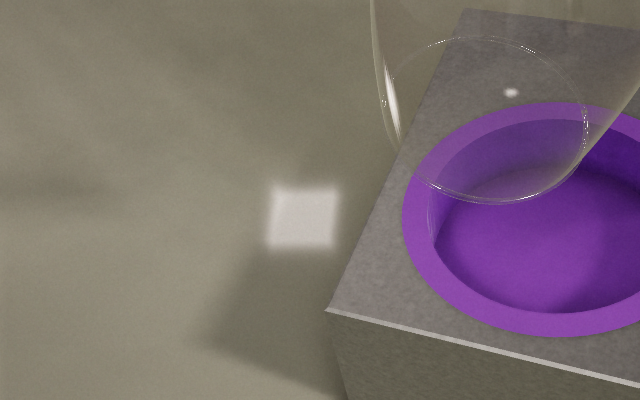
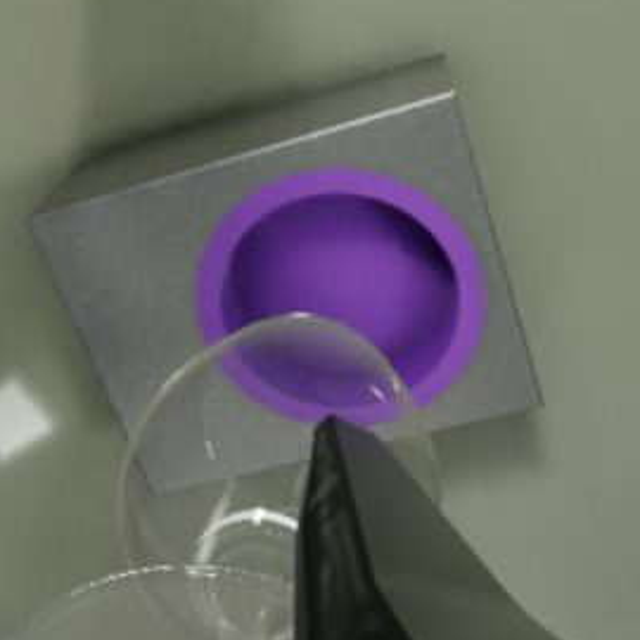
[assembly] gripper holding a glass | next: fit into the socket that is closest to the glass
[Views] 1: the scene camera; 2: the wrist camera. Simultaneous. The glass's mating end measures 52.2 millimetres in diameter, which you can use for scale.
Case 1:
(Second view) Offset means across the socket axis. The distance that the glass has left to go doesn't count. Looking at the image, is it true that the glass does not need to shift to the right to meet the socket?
No

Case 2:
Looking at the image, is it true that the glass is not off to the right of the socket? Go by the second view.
Yes

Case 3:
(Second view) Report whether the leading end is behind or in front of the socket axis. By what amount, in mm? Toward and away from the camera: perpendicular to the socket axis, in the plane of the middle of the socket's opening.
23.8 mm behind

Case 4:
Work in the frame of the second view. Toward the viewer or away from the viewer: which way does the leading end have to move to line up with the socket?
toward

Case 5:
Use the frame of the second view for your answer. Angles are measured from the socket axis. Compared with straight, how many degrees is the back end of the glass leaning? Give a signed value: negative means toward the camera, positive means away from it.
-14°

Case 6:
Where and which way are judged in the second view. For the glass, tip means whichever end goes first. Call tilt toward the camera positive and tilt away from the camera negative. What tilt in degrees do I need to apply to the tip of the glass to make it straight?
+14°

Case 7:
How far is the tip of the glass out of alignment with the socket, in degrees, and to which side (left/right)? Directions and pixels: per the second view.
2 degrees, right

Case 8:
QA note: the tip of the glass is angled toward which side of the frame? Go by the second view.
Right
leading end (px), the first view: [484, 117]
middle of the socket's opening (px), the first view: [552, 208]
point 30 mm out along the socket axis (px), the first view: [553, 111]
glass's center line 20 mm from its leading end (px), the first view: [499, 60]
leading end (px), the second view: [300, 412]
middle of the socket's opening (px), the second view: [338, 305]
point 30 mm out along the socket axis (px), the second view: [332, 374]
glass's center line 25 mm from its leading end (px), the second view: [290, 454]
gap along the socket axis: 9.4 mm
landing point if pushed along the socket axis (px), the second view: [303, 390]
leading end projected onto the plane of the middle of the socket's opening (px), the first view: [485, 145]

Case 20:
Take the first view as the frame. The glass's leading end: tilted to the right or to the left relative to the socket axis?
left

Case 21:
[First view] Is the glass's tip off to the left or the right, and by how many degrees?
The left, 12°
